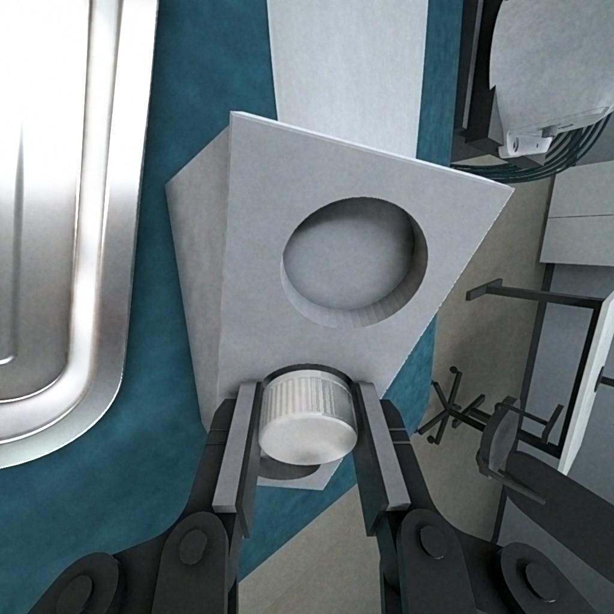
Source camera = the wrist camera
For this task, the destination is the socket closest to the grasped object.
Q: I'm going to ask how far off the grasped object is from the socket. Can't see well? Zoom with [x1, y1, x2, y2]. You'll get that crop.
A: [180, 250, 410, 480]
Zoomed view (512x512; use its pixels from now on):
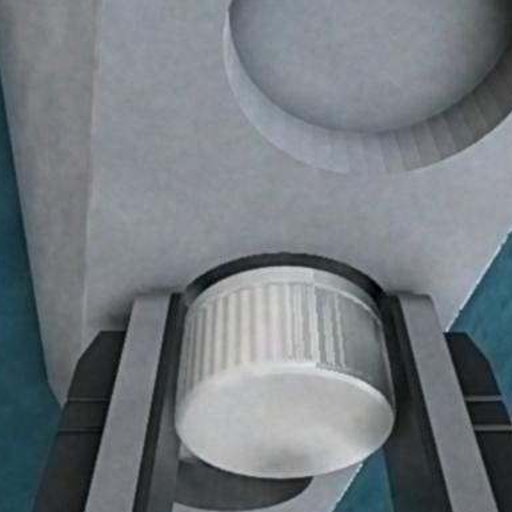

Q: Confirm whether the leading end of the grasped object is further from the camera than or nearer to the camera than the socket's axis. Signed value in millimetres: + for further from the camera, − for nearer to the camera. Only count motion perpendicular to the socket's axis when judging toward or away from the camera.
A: -3.3

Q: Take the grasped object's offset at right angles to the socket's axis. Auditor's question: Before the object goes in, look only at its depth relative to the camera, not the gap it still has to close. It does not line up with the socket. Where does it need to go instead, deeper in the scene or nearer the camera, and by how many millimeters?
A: Deeper in the scene, 3.3 mm
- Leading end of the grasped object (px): (282, 331)
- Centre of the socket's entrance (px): (282, 329)
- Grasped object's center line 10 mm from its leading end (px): (284, 388)
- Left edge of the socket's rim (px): (170, 331)
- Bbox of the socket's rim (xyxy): [170, 253, 395, 389]
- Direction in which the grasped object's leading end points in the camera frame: [-0.02, -0.59, 0.81]
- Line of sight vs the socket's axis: 55 degrees
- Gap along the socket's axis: 2.8 mm
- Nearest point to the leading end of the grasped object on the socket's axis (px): (282, 343)
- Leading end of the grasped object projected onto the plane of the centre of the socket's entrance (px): (282, 316)
